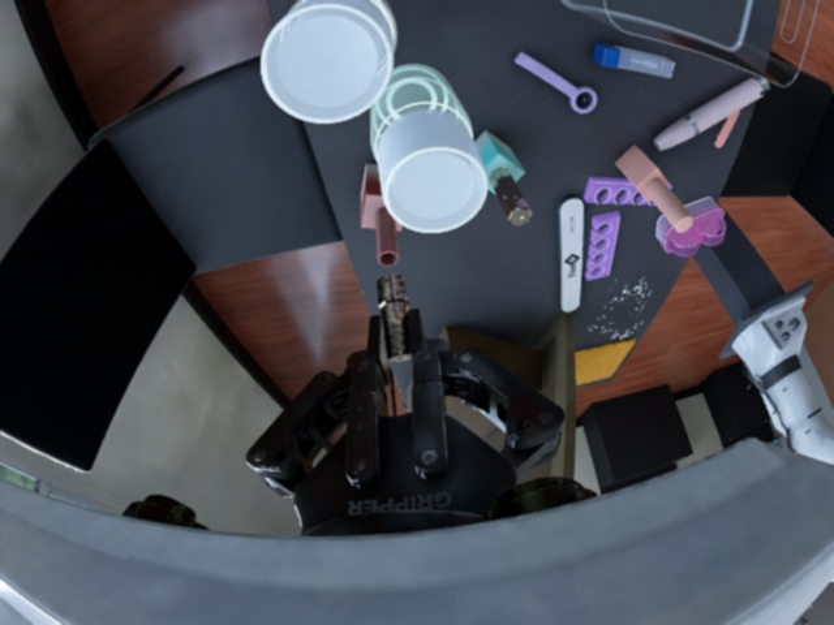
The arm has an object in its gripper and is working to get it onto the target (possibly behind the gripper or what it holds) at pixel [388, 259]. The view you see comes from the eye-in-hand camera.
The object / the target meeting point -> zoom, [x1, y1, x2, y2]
[340, 210, 500, 370]
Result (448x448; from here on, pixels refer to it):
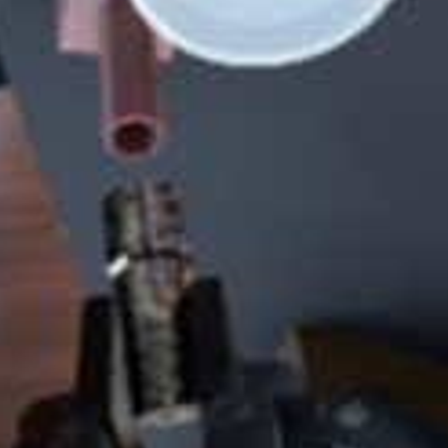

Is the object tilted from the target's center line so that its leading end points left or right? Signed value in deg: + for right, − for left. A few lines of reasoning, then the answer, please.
Leading end at (141, 198)
30 mm back along its center line: (160, 331)
If it were straight, that would be at (150, 313)
The difference has a component of 9.0 px right
At about 5.06 px/mm, that's 9.0 / 5.06 = 1.8 mm
Its tail end leans asin(1.8 / 30) = 3° that way, so its leading end points left
Final answer: -3

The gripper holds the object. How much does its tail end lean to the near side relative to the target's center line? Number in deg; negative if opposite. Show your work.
If it were straight, the object would be seen about 48° from end-on
It's seen about 64° from end-on
Its tail end leans 64 - 48 = 16° to the far side, so its leading end points to the near side
Final answer: -16

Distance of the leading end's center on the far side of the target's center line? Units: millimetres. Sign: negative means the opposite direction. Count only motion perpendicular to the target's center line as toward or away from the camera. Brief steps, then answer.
Leading end at (141, 198), target at (134, 138)
Gap along the axis ≈ 9.9 mm
Pushed straight on, it lands at (138, 165)
Its miss has a component of 27.2 px to the far side
Scale that way ≈ 3.25 px/mm
Offset = 27.2 / 3.25 = 8.4 mm
Final answer: 8.4
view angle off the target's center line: 45 degrees
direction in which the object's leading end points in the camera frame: [-0.16, -0.92, 0.36]
